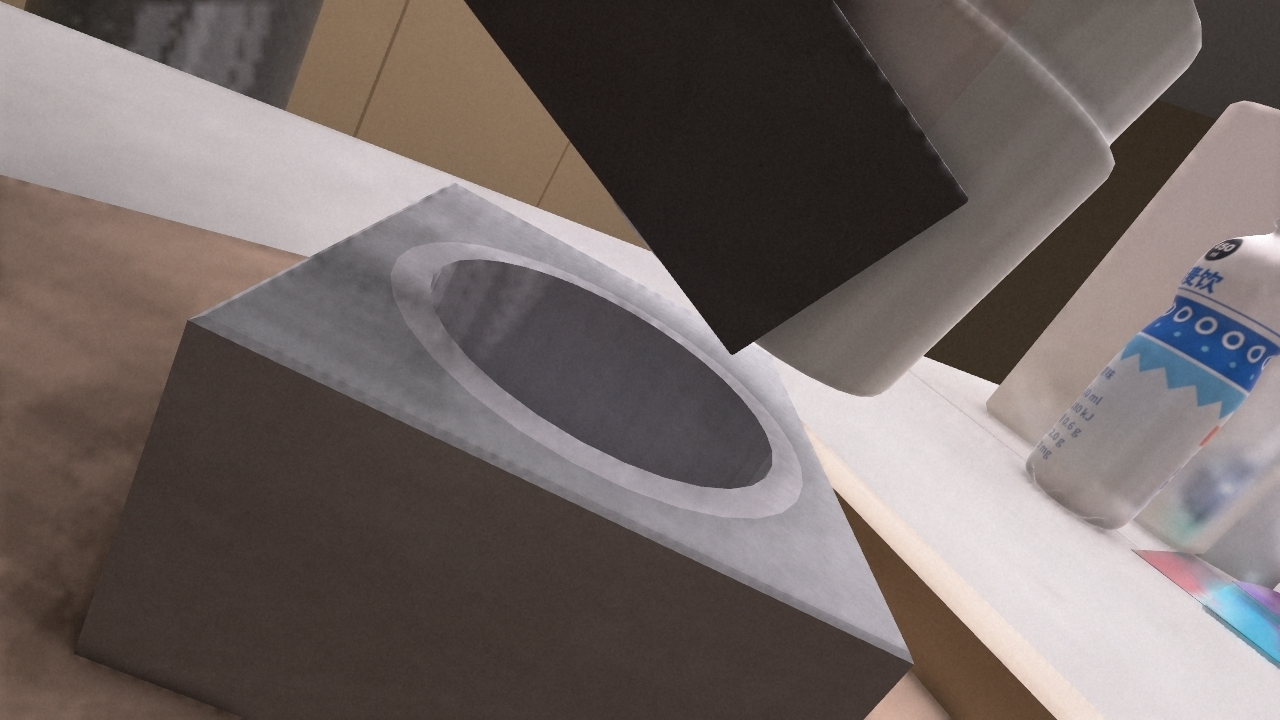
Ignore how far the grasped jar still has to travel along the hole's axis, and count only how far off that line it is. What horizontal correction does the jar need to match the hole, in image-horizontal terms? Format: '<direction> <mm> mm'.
left 10.0 mm
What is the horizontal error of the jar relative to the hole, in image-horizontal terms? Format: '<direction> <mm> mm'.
right 10.0 mm
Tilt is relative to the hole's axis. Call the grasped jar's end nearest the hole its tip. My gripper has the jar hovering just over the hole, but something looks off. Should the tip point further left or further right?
Further right.
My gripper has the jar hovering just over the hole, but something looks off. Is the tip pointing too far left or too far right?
Too far left.
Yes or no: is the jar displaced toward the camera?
No
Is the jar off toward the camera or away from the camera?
away from the camera
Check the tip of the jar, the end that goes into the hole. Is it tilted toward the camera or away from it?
Away from it
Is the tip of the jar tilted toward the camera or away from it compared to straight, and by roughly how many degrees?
Away from the camera, 6°
